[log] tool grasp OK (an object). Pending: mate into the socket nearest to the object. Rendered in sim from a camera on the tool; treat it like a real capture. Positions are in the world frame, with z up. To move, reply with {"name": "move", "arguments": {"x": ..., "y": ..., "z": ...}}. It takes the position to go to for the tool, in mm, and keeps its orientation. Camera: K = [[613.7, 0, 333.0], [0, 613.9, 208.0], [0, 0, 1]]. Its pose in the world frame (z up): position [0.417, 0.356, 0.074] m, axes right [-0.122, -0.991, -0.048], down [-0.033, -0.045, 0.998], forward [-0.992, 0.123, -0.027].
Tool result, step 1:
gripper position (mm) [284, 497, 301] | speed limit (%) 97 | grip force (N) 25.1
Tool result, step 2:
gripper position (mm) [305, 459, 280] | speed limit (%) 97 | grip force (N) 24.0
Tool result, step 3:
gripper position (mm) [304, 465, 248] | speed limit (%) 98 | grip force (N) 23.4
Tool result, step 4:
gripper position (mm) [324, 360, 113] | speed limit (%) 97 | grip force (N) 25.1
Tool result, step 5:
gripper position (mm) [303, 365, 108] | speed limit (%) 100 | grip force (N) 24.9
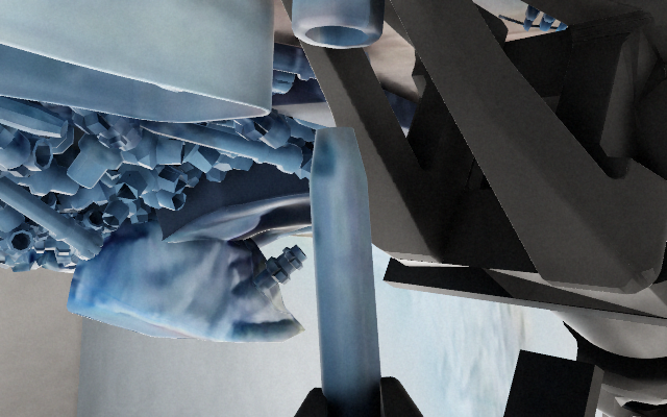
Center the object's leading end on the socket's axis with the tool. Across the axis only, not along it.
{"name": "move", "arguments": {"x": 311, "y": 364, "z": 108}}

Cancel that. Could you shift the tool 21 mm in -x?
{"name": "move", "arguments": {"x": 282, "y": 365, "z": 108}}

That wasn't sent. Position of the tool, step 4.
[324, 360, 113]
